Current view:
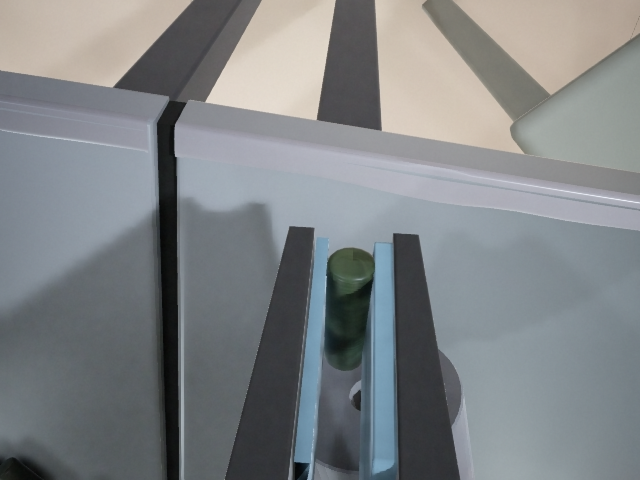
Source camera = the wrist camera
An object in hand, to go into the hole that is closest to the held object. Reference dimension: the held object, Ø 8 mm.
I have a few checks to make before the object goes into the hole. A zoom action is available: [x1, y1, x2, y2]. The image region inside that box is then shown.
[210, 190, 500, 480]
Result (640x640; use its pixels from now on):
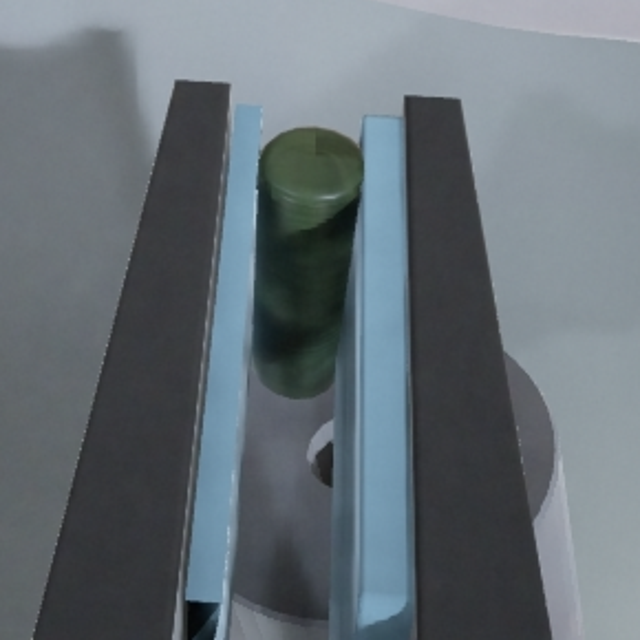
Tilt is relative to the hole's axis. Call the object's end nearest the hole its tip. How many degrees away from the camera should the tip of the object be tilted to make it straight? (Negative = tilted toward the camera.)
-22°
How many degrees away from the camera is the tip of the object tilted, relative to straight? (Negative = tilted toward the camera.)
22°
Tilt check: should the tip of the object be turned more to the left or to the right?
right
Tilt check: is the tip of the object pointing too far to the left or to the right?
left
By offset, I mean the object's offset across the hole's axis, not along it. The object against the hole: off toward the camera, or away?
away
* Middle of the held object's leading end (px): x=295, y=365
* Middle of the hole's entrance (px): x=357, y=450
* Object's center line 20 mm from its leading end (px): x=306, y=255
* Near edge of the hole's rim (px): x=368, y=489
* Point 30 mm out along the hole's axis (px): x=294, y=199
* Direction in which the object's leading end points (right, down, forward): [-0.01, 0.59, 0.81]
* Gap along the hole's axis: 8.9 mm
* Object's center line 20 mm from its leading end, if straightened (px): x=248, y=195
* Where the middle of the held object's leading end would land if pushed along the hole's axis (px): x=314, y=432
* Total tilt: 24 degrees
